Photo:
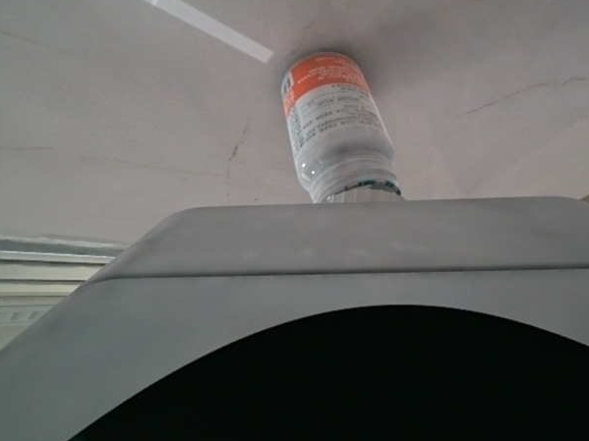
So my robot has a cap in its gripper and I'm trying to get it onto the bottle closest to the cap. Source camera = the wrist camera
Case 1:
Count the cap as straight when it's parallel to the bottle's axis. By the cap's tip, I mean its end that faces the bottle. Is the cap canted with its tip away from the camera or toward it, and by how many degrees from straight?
Tip away from the camera, 11°
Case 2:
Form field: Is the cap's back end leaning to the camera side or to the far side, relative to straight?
The back end leans 11° to the camera side.
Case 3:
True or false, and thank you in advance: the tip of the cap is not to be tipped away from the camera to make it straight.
True
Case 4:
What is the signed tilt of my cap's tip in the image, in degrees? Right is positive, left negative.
15°
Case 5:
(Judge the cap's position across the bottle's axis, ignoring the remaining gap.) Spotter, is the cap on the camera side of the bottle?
Yes
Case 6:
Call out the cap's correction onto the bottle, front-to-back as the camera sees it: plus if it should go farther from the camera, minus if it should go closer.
+1 mm
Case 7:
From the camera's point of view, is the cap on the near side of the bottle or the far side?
The near side.
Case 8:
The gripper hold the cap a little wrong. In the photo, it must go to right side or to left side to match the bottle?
Left side
